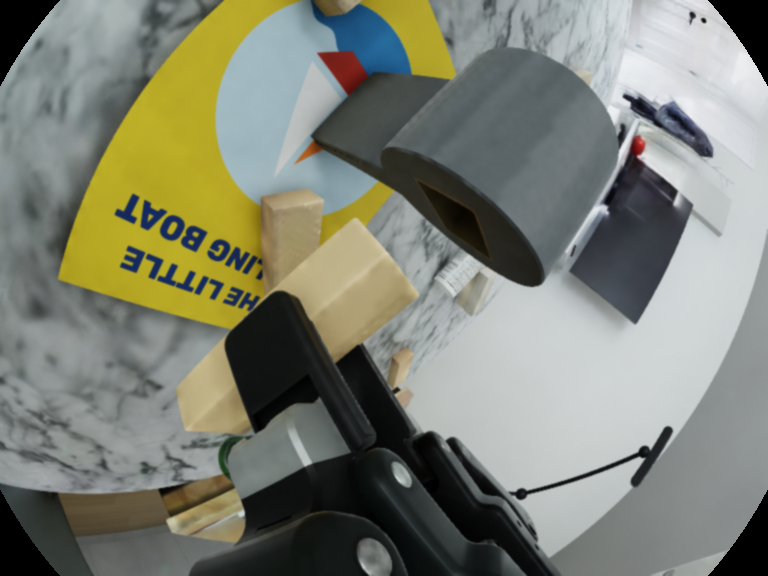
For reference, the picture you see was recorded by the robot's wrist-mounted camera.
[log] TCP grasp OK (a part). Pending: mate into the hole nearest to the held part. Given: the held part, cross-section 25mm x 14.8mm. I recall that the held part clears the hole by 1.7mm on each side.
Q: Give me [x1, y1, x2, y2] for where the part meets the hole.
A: [80, 20, 550, 490]
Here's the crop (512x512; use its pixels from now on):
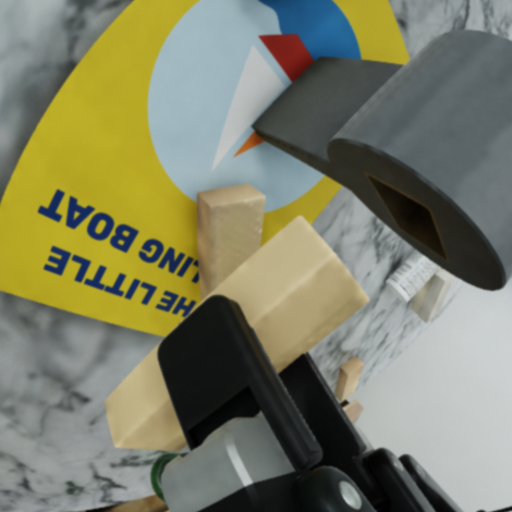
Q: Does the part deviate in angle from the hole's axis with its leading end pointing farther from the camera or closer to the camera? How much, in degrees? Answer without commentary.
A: farther, 1 deg
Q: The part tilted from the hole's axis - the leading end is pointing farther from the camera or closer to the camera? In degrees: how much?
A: farther, 1 deg
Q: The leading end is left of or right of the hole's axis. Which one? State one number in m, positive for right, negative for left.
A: -0.0075
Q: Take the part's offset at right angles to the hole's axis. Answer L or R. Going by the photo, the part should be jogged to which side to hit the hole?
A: R
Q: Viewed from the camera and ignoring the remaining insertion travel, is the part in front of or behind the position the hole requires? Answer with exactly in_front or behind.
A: in_front
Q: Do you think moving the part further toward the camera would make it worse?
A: Yes
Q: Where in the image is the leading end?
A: (338, 259)
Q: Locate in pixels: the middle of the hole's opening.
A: (411, 220)
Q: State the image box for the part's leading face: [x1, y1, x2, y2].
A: [299, 212, 371, 300]
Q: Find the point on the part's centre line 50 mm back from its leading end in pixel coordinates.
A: (191, 385)
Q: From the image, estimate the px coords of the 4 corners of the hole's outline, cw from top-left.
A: (366, 174), (428, 209), (447, 260), (399, 228)
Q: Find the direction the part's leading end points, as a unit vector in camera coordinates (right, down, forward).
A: [0.77, -0.64, -0.06]
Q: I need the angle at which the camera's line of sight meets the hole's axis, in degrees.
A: 76 deg
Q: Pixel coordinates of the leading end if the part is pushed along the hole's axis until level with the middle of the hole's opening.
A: (391, 196)
